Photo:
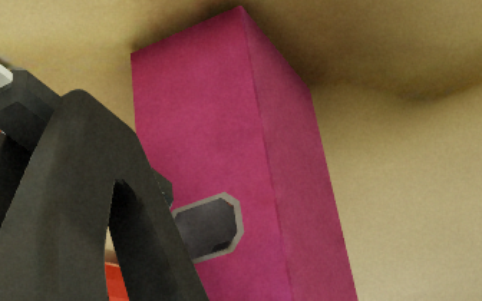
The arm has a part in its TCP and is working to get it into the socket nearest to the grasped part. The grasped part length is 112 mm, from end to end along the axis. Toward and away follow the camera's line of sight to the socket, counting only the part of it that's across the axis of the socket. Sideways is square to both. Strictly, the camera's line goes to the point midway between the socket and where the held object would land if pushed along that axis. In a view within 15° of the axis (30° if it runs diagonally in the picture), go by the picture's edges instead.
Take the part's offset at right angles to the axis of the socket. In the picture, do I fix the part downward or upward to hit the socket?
Fix it upward in the picture.

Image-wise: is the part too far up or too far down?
Too far down

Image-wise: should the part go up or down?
Up

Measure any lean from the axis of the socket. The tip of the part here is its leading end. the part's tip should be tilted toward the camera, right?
no

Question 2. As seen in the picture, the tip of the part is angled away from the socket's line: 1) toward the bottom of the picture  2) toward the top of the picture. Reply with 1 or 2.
2

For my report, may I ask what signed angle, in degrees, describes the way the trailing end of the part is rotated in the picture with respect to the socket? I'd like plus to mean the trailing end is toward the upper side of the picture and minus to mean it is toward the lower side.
-2.9°
